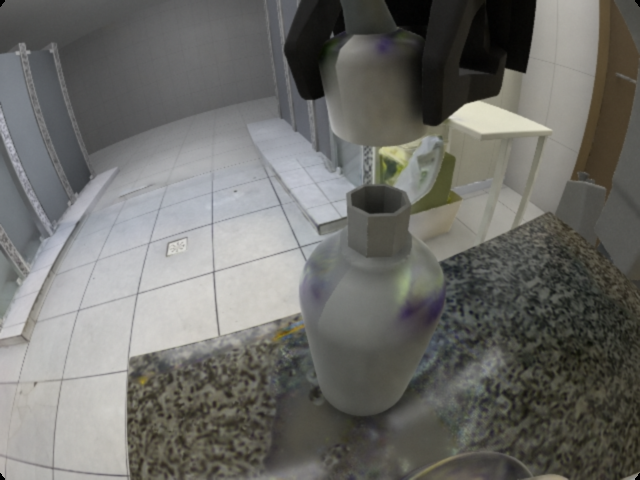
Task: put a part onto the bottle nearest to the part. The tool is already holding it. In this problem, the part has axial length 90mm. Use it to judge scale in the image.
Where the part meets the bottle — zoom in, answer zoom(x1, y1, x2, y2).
zoom(220, 0, 520, 300)
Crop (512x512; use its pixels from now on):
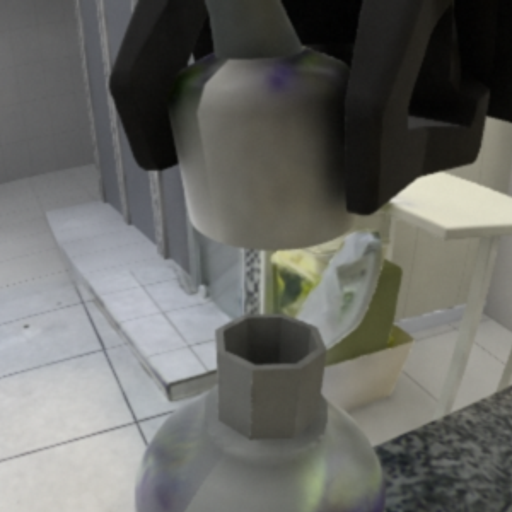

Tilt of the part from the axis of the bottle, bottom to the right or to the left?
right

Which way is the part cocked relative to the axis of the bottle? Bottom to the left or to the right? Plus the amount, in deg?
3° right

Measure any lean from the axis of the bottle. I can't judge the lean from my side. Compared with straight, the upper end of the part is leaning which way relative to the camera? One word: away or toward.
toward

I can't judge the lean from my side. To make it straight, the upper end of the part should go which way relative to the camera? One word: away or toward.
away

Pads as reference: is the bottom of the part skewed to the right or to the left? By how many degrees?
0°
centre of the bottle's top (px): (269, 339)
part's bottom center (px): (273, 204)
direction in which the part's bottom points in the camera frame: [0.18, 0.60, 0.78]

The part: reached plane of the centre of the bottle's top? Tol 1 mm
no
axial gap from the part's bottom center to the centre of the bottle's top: 24 mm
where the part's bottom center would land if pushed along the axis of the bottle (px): (270, 344)
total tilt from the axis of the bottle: 14°
